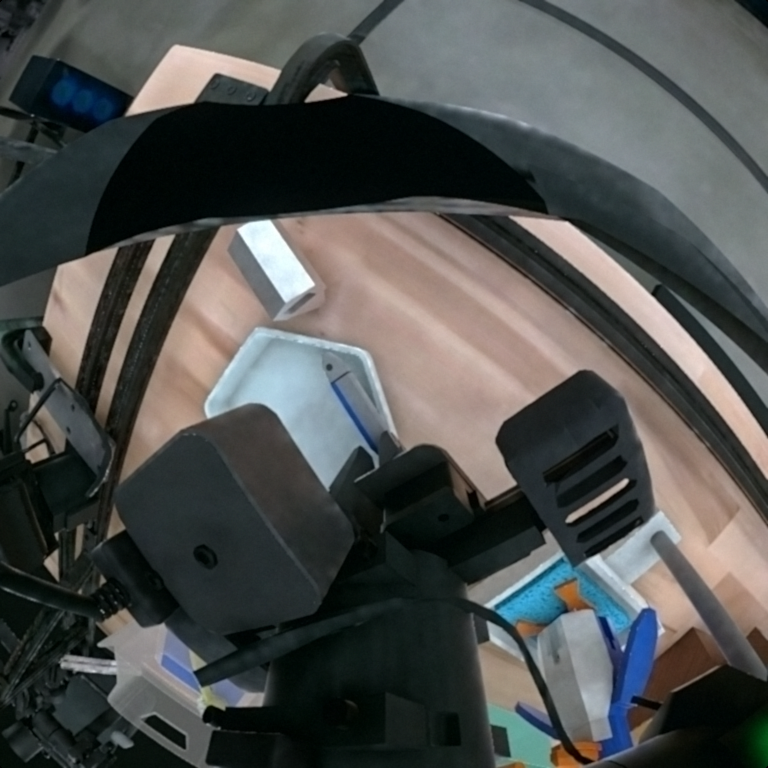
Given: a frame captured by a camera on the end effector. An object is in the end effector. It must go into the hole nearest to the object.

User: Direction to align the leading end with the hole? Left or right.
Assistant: Right
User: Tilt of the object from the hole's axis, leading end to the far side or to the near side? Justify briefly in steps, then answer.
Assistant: If it were straight, the object would be seen about 83° from end-on
It's seen about 79° from end-on
Its rear end leans 83 - 79 = 4° to the near side, so its leading end points to the far side
Final answer: Far side
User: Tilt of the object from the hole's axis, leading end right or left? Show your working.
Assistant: Leading end at [325, 353]
50 mm back along its center line: [377, 435]
If it were straight, that would be at [380, 431]
The difference has a component of 4.4 px left
At about 1.94 px/mm, that's 4.4 / 1.94 = 2.3 mm
Its rear end leans asin(2.3 / 50) = 3° that way, so its leading end points right
Final answer: Right
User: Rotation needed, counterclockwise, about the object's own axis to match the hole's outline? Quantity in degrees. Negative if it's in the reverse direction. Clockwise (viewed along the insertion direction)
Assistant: 2
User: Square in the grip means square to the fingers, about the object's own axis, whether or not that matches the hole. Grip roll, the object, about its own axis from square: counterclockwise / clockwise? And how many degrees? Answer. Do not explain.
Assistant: Clockwise, 1°
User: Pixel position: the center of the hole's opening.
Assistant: [299, 303]
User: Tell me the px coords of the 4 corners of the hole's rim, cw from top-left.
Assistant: [281, 314], [308, 292], [317, 293], [292, 314]
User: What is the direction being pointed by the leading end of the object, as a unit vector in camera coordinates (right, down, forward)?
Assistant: [-0.54, -0.84, 0.04]
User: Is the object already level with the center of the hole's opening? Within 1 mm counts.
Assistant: No
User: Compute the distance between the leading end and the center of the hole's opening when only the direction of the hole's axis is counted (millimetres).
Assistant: 28.1 mm
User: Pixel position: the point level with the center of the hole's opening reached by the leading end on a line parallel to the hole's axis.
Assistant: [295, 309]
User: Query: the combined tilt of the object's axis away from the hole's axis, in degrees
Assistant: 5°
